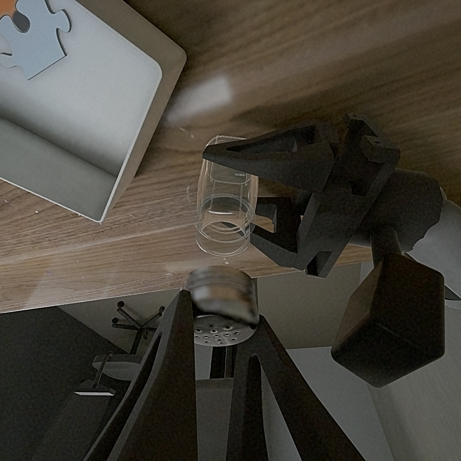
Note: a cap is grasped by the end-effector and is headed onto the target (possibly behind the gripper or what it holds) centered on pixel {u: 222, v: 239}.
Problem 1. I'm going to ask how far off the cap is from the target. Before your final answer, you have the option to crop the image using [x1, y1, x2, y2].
[140, 230, 310, 400]
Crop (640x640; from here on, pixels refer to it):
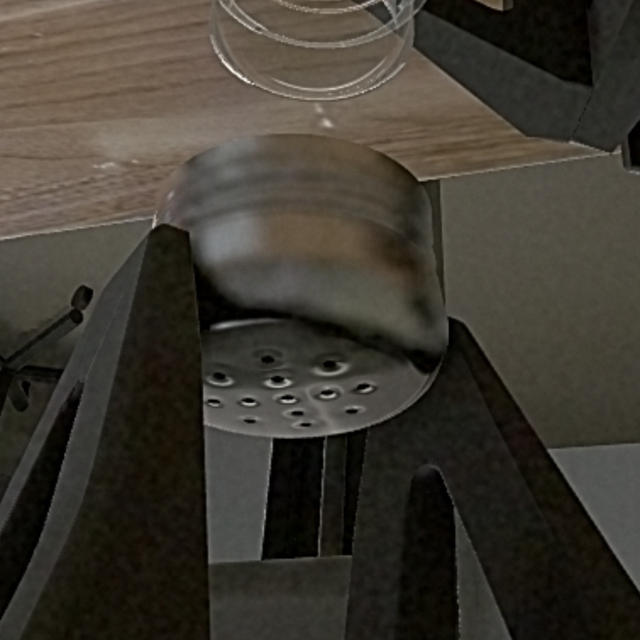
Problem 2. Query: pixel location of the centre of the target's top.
[311, 34]
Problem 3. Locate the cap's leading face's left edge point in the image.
[155, 213]
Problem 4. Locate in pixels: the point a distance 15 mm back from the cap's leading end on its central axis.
[289, 338]
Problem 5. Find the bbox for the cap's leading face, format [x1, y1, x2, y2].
[155, 132, 430, 289]
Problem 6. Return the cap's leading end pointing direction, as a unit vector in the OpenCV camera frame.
[-0.01, -0.67, 0.74]
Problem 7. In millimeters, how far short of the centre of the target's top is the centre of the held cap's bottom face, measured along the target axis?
30.1 mm
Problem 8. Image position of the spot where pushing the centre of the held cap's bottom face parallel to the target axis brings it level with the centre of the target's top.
[311, 43]
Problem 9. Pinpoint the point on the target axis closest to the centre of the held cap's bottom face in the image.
[292, 210]
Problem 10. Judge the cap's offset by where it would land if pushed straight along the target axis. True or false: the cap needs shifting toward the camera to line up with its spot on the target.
True
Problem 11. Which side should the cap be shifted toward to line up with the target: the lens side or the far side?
the lens side
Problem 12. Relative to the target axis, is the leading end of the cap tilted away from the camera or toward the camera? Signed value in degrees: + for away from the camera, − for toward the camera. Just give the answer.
0
